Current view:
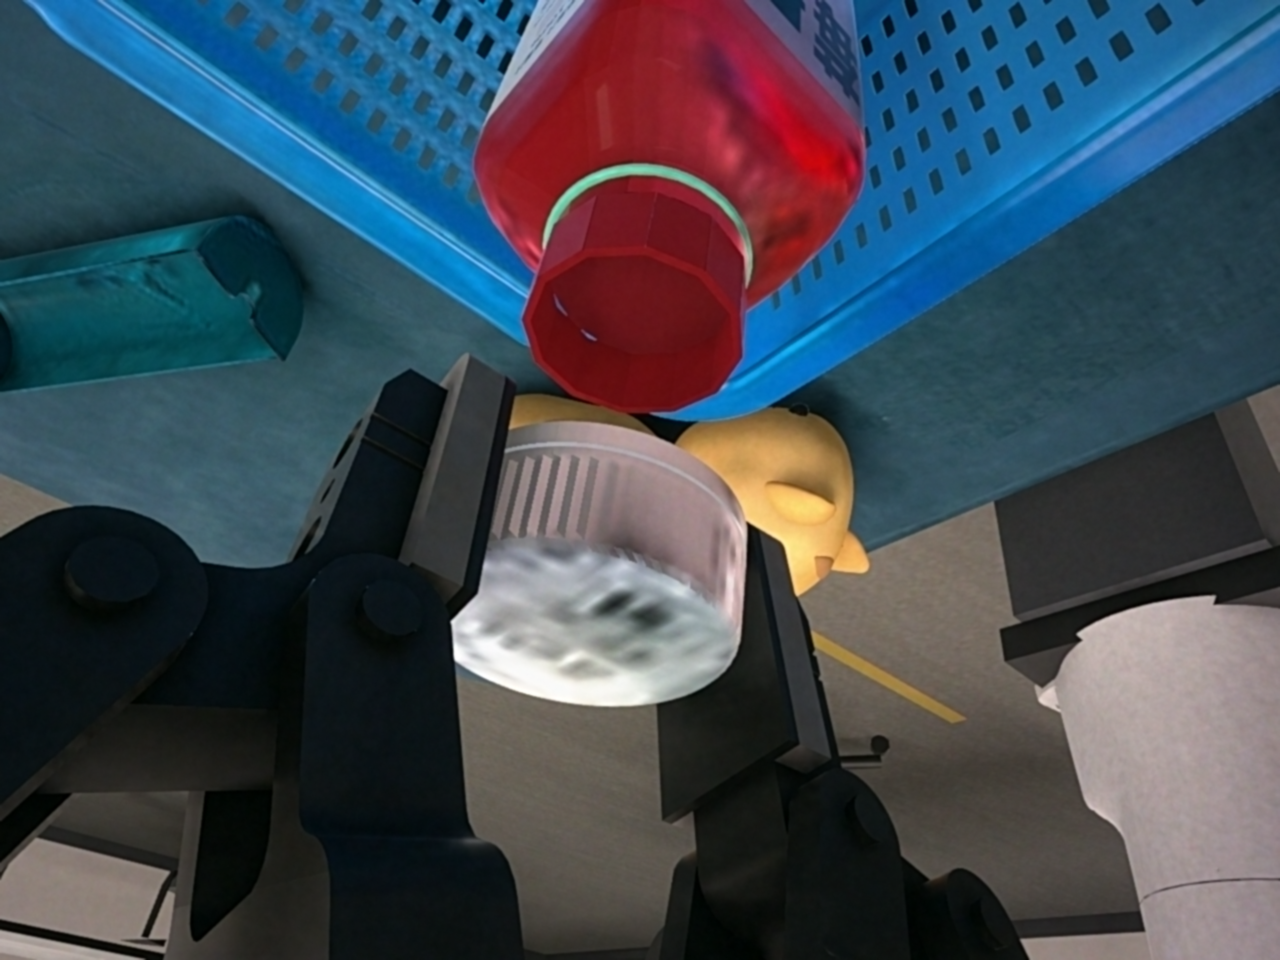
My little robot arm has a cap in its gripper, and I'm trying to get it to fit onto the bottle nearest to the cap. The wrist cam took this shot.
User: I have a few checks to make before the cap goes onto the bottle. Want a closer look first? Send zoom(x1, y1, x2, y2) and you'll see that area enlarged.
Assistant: zoom(260, 0, 910, 650)
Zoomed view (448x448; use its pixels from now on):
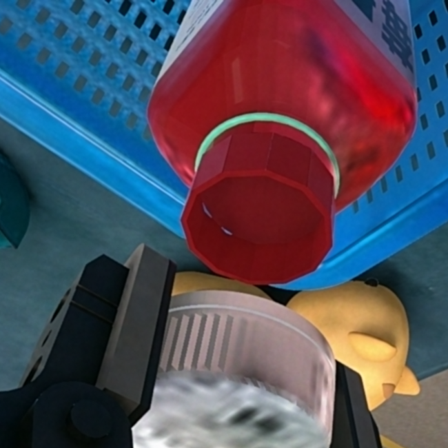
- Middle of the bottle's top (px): [256, 233]
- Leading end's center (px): [230, 362]
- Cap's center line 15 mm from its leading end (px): [218, 431]
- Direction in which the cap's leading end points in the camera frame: [0.11, -0.77, 0.63]
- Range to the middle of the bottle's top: 13.0 cm
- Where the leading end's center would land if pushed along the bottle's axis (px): [253, 243]
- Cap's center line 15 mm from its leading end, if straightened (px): [217, 432]
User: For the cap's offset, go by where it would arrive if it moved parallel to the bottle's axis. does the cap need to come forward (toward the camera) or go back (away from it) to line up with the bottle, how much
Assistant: forward, 3.3 mm
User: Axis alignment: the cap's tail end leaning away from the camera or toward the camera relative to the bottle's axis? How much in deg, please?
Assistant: Toward, 2°
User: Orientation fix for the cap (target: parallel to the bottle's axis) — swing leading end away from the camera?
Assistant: No
